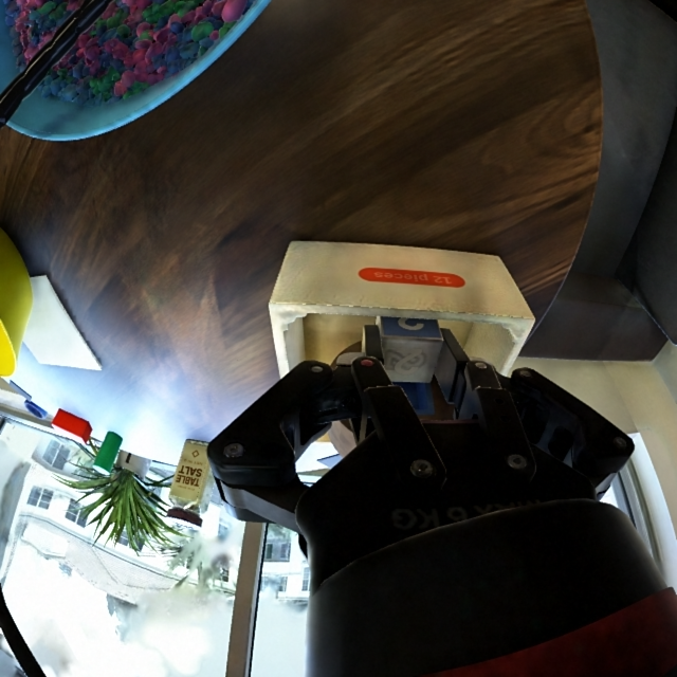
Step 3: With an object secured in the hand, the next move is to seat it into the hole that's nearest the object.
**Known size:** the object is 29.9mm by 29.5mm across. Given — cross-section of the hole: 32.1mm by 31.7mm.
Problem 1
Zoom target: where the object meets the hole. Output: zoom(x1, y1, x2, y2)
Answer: zoom(330, 310, 480, 460)
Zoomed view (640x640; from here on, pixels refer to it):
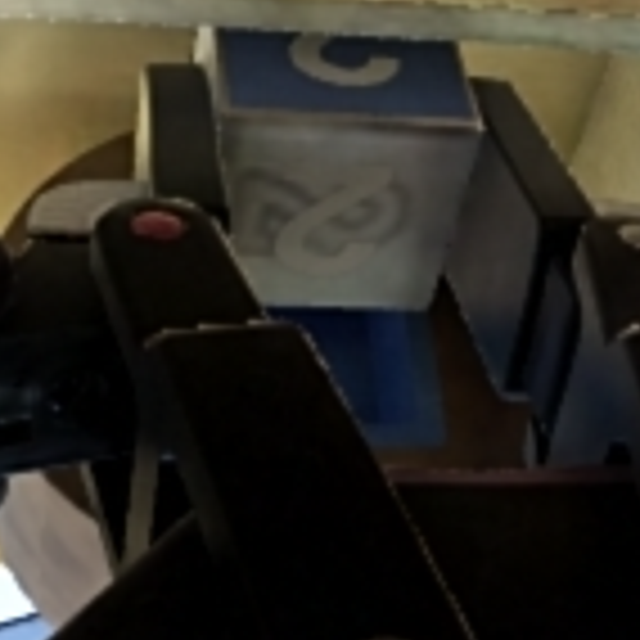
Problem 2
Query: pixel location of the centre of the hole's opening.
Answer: (278, 316)
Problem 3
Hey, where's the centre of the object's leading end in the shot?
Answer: (301, 226)
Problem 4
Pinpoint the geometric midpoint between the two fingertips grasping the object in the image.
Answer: (317, 144)
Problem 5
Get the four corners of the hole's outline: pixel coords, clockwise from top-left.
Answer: (147, 214), (390, 224), (420, 426), (148, 419)
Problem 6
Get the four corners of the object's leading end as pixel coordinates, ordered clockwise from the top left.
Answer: (181, 145), (396, 155), (430, 314), (190, 306)
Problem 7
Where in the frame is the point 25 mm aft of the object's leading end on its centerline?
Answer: (332, 70)
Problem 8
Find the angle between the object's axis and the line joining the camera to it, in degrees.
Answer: 47°
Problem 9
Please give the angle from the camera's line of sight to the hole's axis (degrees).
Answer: 39°
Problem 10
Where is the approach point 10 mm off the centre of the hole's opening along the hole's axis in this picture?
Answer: (290, 264)
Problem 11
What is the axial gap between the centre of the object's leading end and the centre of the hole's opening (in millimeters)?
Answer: 3 mm
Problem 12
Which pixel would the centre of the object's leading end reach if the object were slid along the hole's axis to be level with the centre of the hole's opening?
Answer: (298, 239)
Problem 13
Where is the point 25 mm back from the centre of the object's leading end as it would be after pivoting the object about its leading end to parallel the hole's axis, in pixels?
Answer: (332, 81)
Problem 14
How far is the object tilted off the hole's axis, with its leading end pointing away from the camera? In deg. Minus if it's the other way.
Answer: -5
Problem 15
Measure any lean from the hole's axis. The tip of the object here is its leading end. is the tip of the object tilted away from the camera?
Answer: no
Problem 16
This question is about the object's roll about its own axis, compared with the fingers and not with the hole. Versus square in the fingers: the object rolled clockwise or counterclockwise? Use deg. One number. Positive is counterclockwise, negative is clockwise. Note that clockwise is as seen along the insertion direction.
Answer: -1
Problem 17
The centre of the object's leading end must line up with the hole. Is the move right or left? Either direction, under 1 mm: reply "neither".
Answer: neither
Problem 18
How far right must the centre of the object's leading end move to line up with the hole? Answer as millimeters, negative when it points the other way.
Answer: 0
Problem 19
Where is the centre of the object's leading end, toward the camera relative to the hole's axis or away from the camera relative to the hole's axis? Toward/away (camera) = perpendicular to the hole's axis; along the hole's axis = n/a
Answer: Away
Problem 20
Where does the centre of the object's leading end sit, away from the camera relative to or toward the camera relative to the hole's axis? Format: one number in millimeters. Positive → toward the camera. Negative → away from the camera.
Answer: -13
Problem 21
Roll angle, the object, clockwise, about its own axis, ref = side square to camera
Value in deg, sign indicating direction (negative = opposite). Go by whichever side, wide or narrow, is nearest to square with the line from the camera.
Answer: -14
